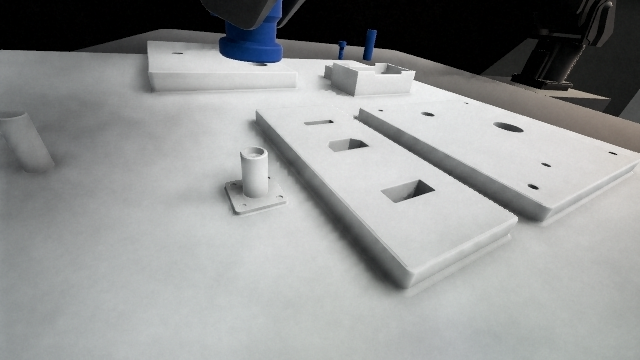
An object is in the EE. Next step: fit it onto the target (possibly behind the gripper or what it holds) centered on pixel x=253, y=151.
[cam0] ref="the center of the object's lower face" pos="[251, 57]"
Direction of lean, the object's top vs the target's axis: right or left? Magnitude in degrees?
Right, 1.4°

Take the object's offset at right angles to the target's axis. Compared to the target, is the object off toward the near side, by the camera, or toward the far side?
Toward the near side, 4 mm.

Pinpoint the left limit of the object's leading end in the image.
[219, 53]

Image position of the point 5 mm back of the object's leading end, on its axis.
[251, 33]

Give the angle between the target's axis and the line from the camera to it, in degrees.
62.7°

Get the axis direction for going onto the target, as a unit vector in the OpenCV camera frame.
[-0.10, 0.83, 0.54]

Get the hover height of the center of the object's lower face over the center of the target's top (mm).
27 mm
